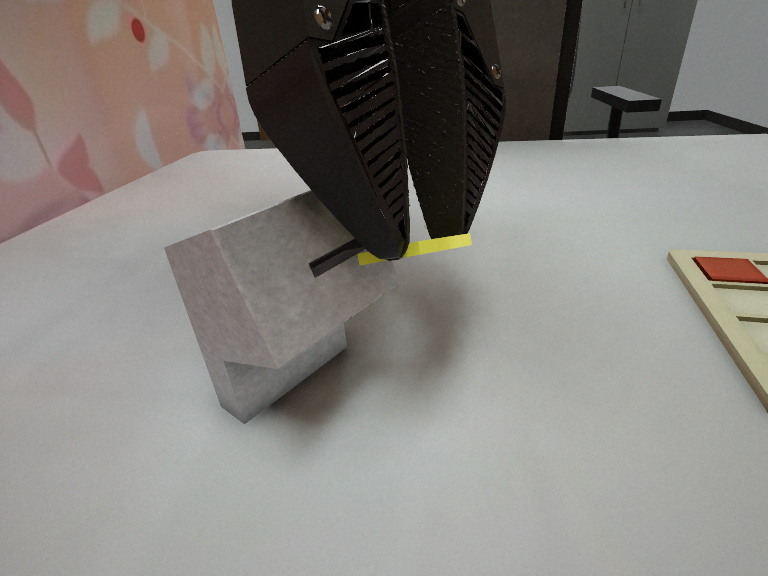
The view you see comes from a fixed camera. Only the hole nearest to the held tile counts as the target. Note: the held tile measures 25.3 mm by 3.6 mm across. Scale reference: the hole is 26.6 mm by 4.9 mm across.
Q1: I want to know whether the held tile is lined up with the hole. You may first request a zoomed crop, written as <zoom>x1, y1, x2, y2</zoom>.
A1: <zoom>270, 160, 480, 370</zoom>
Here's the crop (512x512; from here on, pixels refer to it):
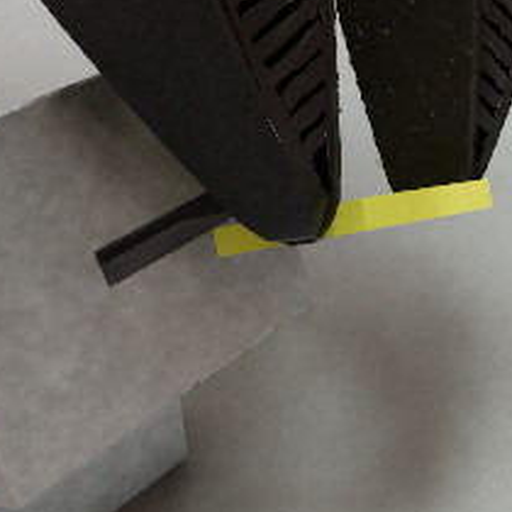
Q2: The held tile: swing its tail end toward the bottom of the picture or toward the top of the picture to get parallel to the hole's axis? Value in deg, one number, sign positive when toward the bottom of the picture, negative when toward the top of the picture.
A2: 1
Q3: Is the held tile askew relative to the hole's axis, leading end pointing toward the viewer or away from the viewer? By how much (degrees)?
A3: 1 deg toward
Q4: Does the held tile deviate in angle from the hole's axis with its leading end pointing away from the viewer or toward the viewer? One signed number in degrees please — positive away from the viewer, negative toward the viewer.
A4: -1
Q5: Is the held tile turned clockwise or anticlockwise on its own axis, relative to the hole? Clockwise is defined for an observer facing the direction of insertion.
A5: Clockwise
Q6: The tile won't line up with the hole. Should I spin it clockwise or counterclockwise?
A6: Spin it 16° counterclockwise.
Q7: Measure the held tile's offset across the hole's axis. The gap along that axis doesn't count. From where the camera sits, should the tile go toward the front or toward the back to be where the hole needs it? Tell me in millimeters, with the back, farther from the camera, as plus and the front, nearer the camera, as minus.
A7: -11.9 mm
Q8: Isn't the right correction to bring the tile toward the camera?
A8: Yes
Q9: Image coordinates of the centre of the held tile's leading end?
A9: (282, 231)
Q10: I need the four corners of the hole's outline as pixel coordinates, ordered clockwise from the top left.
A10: (93, 252), (235, 175), (248, 208), (109, 288)
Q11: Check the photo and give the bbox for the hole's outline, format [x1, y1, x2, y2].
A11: [93, 175, 248, 288]
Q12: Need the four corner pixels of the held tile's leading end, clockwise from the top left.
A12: (210, 229), (340, 208), (344, 233), (216, 257)
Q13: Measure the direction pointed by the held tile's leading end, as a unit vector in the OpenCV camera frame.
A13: [-0.70, 0.08, 0.71]
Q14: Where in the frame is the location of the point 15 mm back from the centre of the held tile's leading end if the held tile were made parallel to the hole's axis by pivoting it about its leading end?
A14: (365, 218)
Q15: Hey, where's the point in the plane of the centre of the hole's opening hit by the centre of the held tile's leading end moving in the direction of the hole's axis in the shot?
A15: (245, 237)
